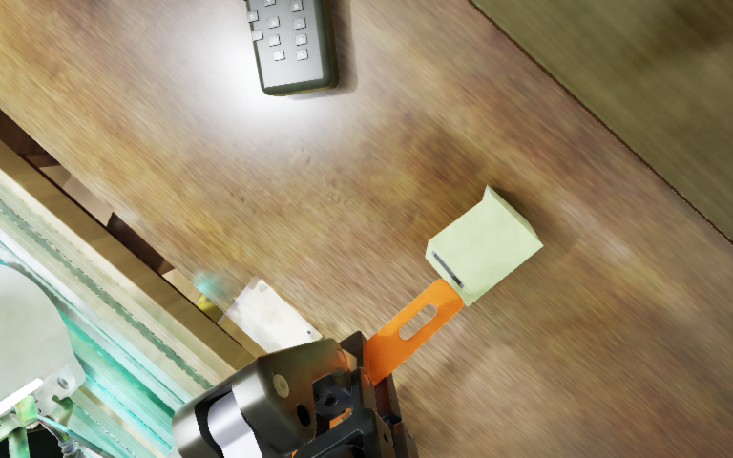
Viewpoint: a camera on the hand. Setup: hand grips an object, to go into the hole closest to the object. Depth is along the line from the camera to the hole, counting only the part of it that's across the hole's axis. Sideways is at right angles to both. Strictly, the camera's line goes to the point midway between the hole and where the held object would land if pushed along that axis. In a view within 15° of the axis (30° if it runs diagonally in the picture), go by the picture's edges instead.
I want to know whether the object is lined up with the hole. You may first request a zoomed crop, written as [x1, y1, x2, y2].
[330, 210, 540, 420]
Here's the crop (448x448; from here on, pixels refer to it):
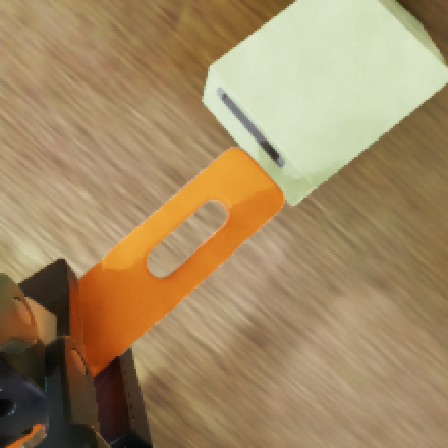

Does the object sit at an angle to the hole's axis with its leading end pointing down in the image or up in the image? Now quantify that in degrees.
up, 4°

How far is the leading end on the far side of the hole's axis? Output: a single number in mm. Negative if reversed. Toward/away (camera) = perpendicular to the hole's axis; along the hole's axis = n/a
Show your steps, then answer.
Leading end at (262, 170), hole at (249, 126)
Gap along the axis ≈ 5.6 mm
Pushed straight in, it lands at (278, 157)
Its miss has a component of 2.4 px closer to the camera
Scale that way ≈ 0.96 px/mm
Offset = 2.4 / 0.96 = 2.5 mm
Final answer: -2.5

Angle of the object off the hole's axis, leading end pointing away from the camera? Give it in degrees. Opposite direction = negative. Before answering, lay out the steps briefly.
If it were straight, the object would be seen about 77° from end-on
It's seen about 72° from end-on
Its back end leans 77 - 72 = 5° closer to the camera, so its leading end points farther from the camera
Final answer: 5

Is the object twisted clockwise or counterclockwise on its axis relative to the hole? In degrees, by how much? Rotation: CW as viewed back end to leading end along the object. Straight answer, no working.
clockwise, 6°

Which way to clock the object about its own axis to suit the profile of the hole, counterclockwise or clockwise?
counterclockwise

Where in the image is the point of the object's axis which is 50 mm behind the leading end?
(120, 299)

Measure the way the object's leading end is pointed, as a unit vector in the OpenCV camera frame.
[0.77, -0.60, 0.23]

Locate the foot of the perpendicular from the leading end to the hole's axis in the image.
(233, 138)
